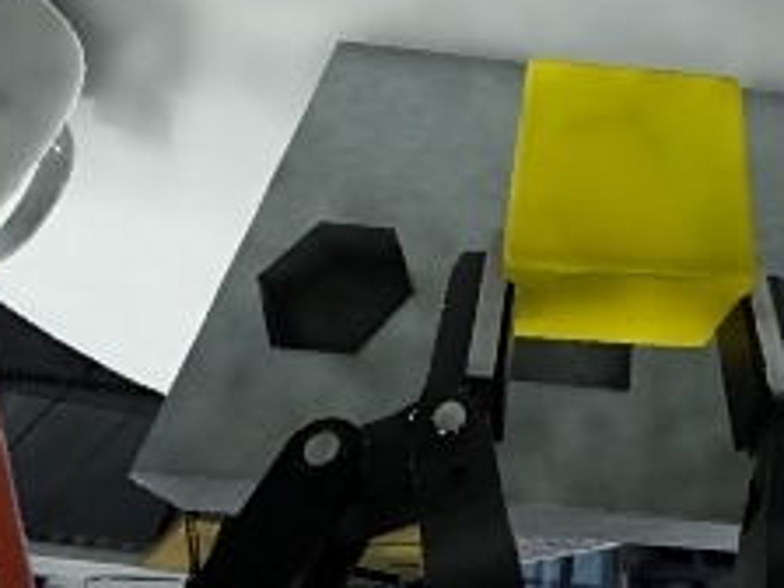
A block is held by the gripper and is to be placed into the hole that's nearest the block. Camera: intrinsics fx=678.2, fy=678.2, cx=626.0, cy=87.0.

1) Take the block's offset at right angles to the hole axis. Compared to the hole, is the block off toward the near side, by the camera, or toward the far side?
Toward the near side, 6 mm.
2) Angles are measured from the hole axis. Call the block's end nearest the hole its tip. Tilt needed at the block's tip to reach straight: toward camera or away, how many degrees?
Toward, 7°
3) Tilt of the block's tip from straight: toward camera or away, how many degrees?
Away, 7°
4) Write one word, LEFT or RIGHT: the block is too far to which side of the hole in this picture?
RIGHT
